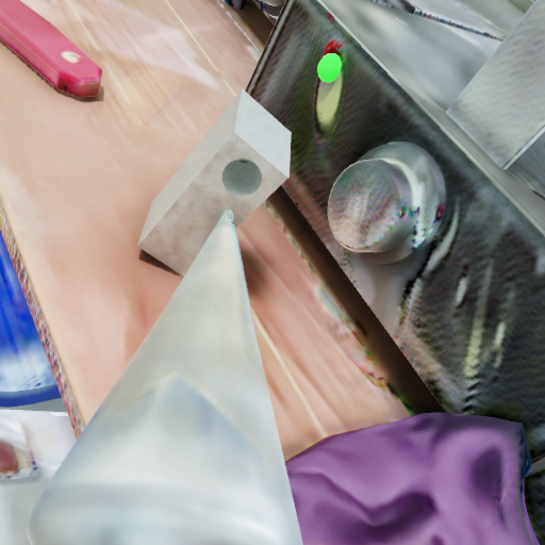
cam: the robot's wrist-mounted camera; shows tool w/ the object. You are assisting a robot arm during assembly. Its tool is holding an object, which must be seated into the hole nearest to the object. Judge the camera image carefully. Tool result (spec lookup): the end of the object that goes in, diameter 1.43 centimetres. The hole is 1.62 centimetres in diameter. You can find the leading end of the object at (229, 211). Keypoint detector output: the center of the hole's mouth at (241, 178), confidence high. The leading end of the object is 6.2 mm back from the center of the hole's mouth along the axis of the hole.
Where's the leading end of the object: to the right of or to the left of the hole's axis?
Left
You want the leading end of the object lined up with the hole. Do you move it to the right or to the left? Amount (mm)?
Right, 3 mm
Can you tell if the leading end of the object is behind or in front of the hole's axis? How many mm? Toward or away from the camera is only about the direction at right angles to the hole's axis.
Behind, 12 mm
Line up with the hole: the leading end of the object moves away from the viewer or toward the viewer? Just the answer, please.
Toward
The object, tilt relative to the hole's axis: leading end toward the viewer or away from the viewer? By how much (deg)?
0 degrees
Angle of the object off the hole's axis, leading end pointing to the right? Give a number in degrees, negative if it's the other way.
1
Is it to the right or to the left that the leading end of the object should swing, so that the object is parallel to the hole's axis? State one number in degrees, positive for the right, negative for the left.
-1
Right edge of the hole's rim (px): (261, 181)
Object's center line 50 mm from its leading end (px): (213, 293)
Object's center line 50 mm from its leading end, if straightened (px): (214, 293)
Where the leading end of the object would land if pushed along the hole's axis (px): (230, 202)
